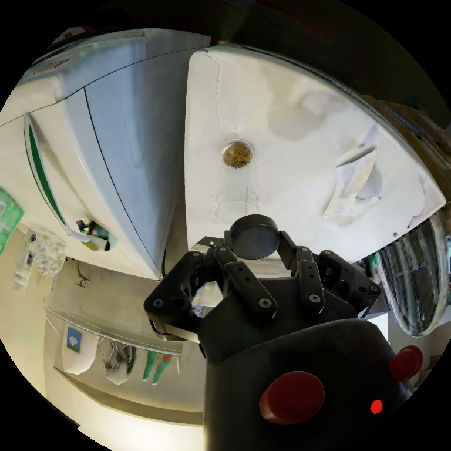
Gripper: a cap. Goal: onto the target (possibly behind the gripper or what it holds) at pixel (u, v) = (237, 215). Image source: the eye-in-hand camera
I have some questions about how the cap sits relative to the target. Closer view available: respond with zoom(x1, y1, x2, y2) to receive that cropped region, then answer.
zoom(180, 160, 330, 310)
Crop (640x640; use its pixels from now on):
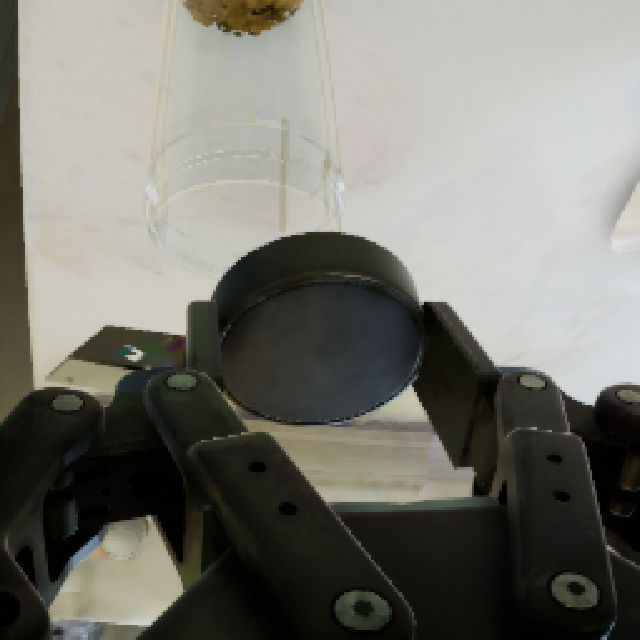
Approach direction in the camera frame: [0.06, -0.86, 0.51]

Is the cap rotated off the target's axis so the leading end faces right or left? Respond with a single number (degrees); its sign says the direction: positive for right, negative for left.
-4.9
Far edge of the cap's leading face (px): (312, 386)
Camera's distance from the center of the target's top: 17.0 cm
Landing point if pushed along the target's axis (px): (312, 270)
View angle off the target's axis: 56.2 degrees
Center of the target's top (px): (243, 237)
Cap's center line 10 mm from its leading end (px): (318, 346)

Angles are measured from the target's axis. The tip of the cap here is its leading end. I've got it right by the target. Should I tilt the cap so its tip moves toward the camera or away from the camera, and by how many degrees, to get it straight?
Tip toward the camera, 19.0°
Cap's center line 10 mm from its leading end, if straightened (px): (314, 354)
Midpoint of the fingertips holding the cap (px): (315, 334)
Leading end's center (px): (313, 315)
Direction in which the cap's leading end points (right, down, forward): [0.01, -0.65, 0.76]
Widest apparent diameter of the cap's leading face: 211 px
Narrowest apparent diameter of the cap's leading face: 153 px

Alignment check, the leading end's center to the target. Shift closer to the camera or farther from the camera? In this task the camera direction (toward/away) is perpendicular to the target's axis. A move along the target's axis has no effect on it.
Closer
